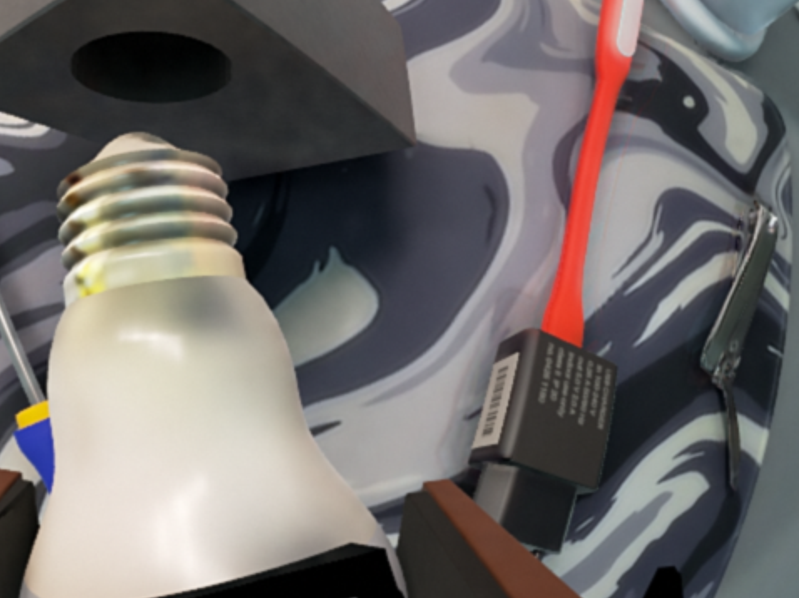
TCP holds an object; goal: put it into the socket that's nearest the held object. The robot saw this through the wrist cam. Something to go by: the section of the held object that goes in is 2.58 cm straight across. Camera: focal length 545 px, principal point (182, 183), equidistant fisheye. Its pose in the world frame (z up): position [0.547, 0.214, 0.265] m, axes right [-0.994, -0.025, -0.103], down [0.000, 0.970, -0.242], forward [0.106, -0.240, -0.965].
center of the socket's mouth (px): (151, 71)
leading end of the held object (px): (133, 143)
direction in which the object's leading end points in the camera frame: [-0.16, -0.91, 0.37]
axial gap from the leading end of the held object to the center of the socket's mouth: 12.4 mm
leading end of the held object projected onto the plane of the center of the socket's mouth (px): (137, 71)
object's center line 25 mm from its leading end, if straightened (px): (127, 304)

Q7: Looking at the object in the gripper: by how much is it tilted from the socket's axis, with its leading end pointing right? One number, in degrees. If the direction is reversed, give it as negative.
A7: -10

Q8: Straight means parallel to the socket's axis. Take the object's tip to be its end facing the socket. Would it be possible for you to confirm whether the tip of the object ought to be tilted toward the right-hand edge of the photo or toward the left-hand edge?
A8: It ought to be tilted toward the right-hand edge.

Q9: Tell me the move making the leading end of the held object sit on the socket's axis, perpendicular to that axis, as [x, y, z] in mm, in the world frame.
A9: [-2.3, 0.0, -0.3]

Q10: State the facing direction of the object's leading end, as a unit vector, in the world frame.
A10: [0.20, -0.97, -0.12]

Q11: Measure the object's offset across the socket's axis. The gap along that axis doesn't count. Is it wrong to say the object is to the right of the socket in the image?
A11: Yes

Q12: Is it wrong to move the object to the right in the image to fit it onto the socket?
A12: No

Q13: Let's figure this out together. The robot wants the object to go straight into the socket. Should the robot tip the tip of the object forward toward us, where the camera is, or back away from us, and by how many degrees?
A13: Forward toward us, 9 degrees.

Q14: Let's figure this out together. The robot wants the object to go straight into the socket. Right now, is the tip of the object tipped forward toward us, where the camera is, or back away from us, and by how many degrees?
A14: Back away from us, 9 degrees.
